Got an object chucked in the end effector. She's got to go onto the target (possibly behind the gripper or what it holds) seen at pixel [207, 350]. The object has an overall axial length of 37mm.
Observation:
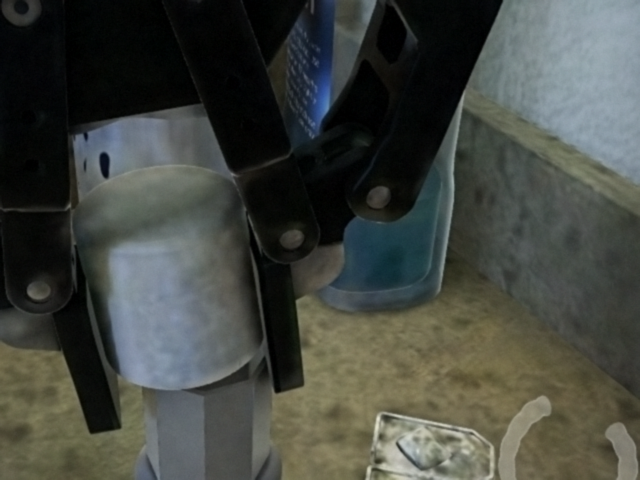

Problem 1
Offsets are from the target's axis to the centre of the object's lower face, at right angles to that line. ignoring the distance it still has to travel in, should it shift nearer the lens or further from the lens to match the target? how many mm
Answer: further from the lens, 2.2 mm
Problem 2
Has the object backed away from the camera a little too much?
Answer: No
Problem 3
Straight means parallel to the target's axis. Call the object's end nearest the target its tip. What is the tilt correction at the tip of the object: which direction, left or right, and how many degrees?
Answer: Left, 7°
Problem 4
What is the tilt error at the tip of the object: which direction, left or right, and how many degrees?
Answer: Right, 7°
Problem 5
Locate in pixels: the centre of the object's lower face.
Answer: (186, 342)
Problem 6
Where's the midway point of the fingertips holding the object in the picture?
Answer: (195, 383)
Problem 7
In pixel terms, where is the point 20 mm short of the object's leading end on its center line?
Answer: (172, 268)
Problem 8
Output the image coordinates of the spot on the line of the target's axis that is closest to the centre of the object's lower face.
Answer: (207, 335)
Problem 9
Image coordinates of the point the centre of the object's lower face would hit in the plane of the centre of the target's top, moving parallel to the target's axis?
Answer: (186, 357)
